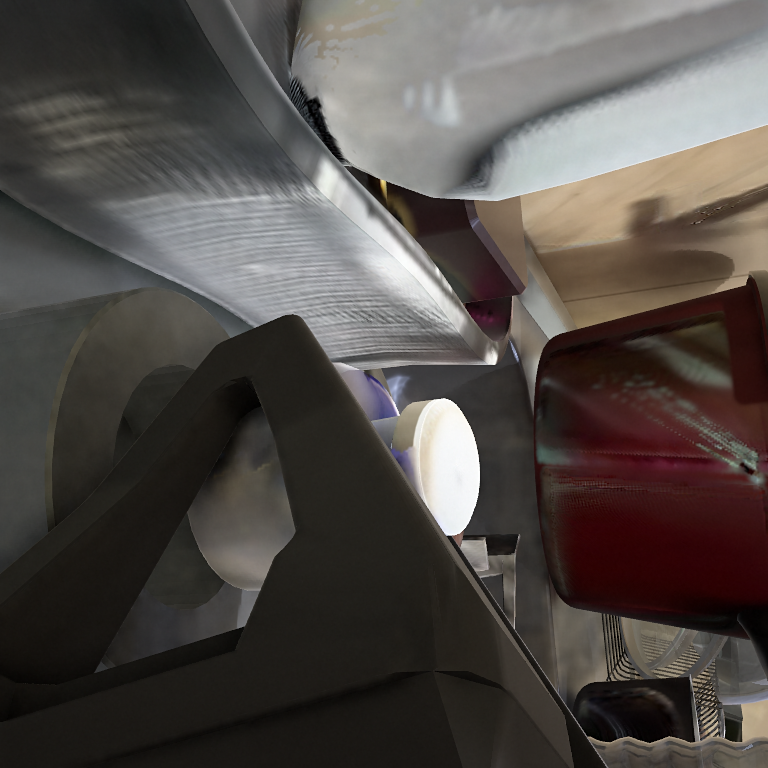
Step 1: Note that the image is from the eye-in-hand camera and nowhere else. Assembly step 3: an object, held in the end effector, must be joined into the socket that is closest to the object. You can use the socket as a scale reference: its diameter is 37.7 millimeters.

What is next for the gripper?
Swing the object's rear end 10° to the far side, pivoting on its leading end. Move the object 2.1 mm to the near side. Then slide it straight in.
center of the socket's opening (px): [187, 484]
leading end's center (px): [256, 481]
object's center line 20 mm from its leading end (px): [368, 474]
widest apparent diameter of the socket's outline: 245 px
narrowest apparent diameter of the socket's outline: 132 px
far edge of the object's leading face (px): [315, 476]
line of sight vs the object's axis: 52°
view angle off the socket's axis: 58°
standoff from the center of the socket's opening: 10.8 mm
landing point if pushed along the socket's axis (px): [195, 487]
